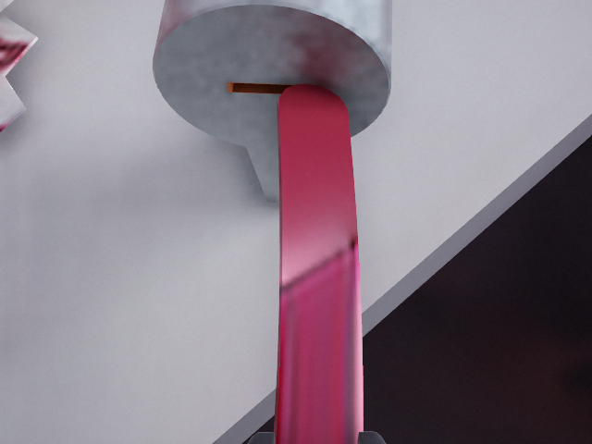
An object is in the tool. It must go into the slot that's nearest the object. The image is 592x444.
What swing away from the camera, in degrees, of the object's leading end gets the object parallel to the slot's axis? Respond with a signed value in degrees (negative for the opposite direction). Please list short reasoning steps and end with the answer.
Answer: If it were straight, the object would be seen about 53° from end-on
It's seen about 53° from end-on
Its tail end leans 53 - 53 = 0°
Final answer: 0

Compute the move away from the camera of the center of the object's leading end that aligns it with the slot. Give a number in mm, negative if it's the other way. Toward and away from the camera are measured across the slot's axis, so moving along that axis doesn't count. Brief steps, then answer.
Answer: Leading end at (314, 87), slot at (271, 88)
Gap along the axis ≈ 0.3 mm
Pushed straight in, it lands at (314, 86)
Its miss has a component of 6.9 px toward the camera
Scale that way ≈ 2.92 px/mm
Offset = 6.9 / 2.92 = 2.4 mm
Final answer: 2.4

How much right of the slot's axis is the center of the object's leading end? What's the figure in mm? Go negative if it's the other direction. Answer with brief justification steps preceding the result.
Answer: Leading end at (314, 87), slot at (271, 88)
Gap along the axis ≈ 0.3 mm
Pushed straight in, it lands at (314, 86)
Its miss has a component of 42.2 px right
Scale that way ≈ 4.76 px/mm
Offset = 42.2 / 4.76 = 8.9 mm
Final answer: 8.9

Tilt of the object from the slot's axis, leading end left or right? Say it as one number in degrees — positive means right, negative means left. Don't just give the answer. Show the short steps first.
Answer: Leading end at (314, 87)
50 mm back along its center line: (313, 316)
If it were straight, that would be at (296, 316)
The difference has a component of 17.0 px right
At about 5.66 px/mm, that's 17.0 / 5.66 = 3.0 mm
Its tail end leans asin(3.0 / 50) = 3° that way, so its leading end points left
Final answer: -3

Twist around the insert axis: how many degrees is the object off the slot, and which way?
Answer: 21°, clockwise
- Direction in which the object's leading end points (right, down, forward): [0.01, -0.90, 0.44]
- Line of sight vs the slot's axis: 53 deg
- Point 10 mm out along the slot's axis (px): (267, 128)
